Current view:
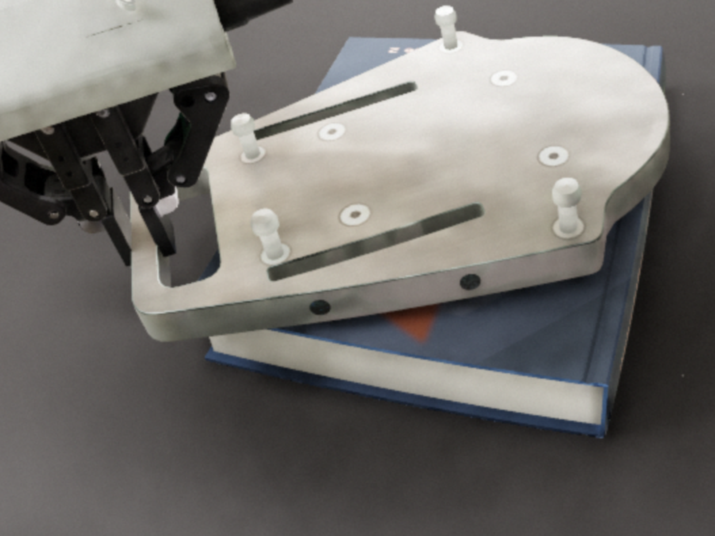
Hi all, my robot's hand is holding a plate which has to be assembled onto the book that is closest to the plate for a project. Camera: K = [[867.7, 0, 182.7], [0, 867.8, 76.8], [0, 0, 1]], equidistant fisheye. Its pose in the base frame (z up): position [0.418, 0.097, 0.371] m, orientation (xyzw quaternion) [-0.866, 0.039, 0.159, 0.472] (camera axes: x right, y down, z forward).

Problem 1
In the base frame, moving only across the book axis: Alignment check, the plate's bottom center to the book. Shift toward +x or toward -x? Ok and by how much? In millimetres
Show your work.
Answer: Move to the right ≈ 14.1 mm, along [1.00, 0.00, 0.00]
Move further from the camera ≈ 16.7 mm, along [0.00, 1.00, 0.00]
x: 14.1 × 1.0 + 16.7 × 0.0 = 14.1 mm
Answer: +x, 14.1 mm

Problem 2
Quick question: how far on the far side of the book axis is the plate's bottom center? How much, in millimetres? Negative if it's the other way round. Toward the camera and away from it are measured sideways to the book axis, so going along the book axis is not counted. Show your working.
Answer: Bottom at x=406, y=187, book at x=430, y=166
Gap along the axis ≈ 3.6 mm
Pushed straight on, it lands at x=407, y=192
Its miss has a component of 21.2 px nearer to the camera
Scale that way ≈ 1.27 px/mm
Offset = 21.2 / 1.27 = 16.7 mm
Answer: -16.7

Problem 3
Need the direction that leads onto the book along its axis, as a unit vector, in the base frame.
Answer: [0.00, 0.00, -1.00]

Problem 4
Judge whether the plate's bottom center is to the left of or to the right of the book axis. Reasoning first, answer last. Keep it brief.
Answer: Bottom at x=406, y=187, book at x=430, y=166
Gap along the axis ≈ 3.6 mm
Pushed straight on, it lands at x=407, y=192
Its miss has a component of 27.1 px to the left
Scale that way ≈ 1.92 px/mm
Offset = 27.1 / 1.92 = 14.1 mm
Answer: left

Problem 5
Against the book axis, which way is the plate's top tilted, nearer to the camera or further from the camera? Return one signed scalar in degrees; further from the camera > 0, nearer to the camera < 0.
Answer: 1

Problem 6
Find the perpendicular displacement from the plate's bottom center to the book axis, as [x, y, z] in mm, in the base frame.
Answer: [14.1, 16.7, 0.0]
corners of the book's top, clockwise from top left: x=348, y=36, x=626, y=43, x=555, y=376, x=178, y=307
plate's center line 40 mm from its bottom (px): x=393, y=125
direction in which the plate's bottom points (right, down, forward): [0.31, 0.81, 0.49]
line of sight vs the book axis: 49°
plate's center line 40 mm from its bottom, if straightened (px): x=393, y=126
